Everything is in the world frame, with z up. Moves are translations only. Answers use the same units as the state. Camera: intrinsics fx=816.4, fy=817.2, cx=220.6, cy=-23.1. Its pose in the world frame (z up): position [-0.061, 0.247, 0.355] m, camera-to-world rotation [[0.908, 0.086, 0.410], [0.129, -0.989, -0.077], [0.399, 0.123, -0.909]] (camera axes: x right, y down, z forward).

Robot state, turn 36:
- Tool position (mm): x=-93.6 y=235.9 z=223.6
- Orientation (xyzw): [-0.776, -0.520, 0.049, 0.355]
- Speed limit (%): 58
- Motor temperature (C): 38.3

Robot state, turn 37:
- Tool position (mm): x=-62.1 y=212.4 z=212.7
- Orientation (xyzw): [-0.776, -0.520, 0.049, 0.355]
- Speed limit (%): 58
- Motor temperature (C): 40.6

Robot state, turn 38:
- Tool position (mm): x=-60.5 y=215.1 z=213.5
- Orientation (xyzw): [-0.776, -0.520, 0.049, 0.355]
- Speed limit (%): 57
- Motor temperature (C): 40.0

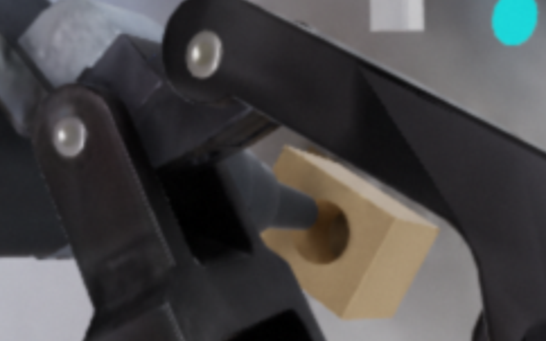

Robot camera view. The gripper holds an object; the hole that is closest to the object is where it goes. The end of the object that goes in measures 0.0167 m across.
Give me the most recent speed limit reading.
57%
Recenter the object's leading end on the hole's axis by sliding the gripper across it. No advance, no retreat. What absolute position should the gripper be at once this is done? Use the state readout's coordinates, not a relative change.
x=-60.1 y=211.3 z=216.6
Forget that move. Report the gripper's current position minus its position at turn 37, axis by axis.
x=1.6 y=2.7 z=0.8
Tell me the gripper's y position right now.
215.1 mm
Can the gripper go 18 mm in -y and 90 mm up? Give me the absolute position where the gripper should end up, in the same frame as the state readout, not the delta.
x=-60.5 y=197.1 z=303.5
